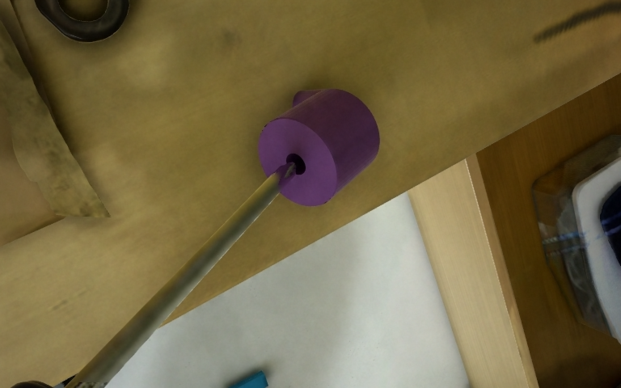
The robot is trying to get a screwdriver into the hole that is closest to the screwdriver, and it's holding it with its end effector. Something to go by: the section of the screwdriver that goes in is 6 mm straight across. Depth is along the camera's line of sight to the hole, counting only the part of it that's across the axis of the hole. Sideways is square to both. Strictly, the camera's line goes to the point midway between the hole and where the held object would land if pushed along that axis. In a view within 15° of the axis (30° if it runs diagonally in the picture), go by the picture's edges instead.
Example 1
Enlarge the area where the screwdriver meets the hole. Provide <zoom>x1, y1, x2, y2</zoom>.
<zoom>220, 130, 320, 230</zoom>
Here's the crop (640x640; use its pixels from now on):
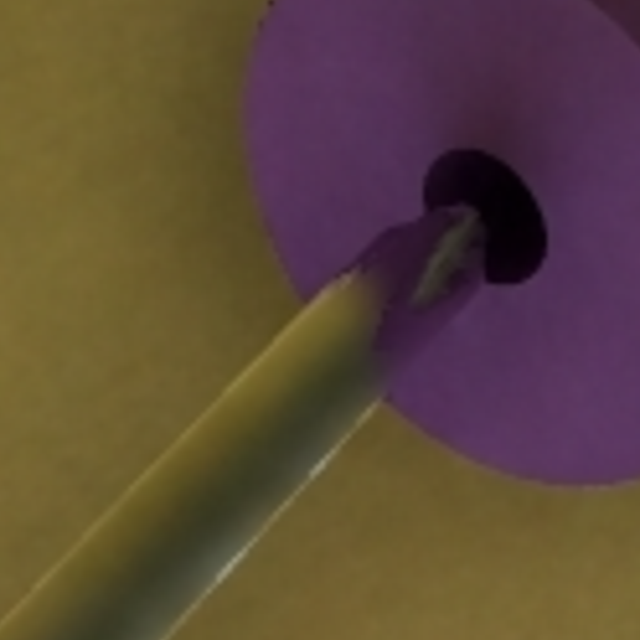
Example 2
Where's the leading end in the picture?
(467, 222)
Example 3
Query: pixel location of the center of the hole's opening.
(484, 217)
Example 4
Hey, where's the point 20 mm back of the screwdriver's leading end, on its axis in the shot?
(290, 412)
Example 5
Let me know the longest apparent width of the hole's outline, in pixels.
152
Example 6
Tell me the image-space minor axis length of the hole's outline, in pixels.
104
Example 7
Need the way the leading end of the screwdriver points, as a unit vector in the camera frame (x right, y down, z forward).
[0.41, -0.51, 0.75]
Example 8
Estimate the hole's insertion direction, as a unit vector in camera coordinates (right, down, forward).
[0.57, -0.47, 0.68]
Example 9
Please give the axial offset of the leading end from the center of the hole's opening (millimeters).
1.5
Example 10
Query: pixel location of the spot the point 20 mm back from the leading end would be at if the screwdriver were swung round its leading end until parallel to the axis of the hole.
(232, 394)
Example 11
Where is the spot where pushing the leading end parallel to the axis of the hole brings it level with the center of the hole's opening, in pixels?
(483, 210)
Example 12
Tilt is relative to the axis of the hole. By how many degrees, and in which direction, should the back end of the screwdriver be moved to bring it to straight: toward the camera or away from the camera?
7°, away from the camera
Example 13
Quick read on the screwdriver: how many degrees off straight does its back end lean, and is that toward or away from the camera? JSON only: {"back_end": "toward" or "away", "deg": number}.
{"back_end": "toward", "deg": 7}
